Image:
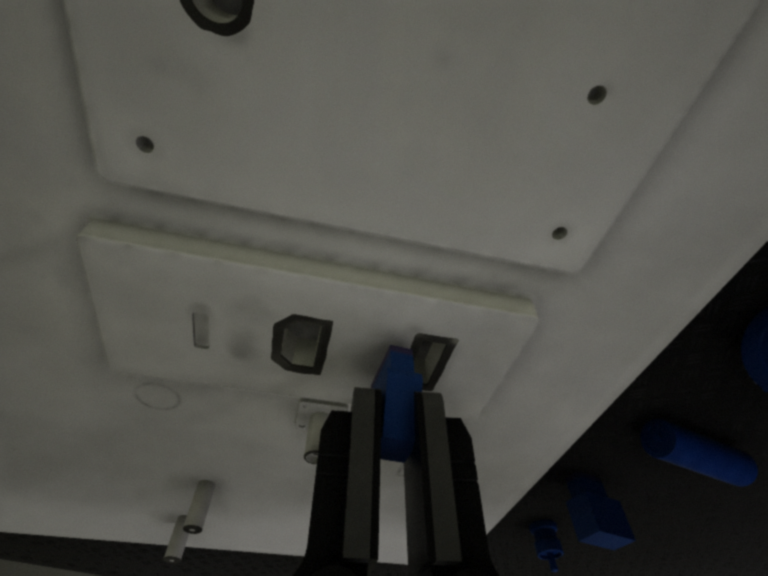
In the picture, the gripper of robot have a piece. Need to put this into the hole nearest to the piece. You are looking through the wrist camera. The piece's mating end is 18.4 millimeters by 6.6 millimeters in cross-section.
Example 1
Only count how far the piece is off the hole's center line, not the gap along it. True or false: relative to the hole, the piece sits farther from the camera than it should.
False
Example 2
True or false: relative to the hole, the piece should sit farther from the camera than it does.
True
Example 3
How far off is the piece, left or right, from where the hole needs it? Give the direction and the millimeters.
10.1 mm left
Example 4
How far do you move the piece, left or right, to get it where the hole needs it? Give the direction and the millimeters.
10.1 mm right
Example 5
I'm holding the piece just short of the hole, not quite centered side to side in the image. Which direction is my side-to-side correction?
Rightward.
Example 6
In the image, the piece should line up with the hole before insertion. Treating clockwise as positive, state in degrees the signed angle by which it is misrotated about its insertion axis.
+4°
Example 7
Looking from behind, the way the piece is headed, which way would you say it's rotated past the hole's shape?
Clockwise.
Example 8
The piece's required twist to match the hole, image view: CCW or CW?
CCW
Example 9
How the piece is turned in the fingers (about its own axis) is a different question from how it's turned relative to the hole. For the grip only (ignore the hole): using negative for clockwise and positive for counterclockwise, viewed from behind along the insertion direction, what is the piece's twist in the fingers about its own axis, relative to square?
-11°
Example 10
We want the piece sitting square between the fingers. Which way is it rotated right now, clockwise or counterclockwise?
Right now it's rotated clockwise, by 11°.
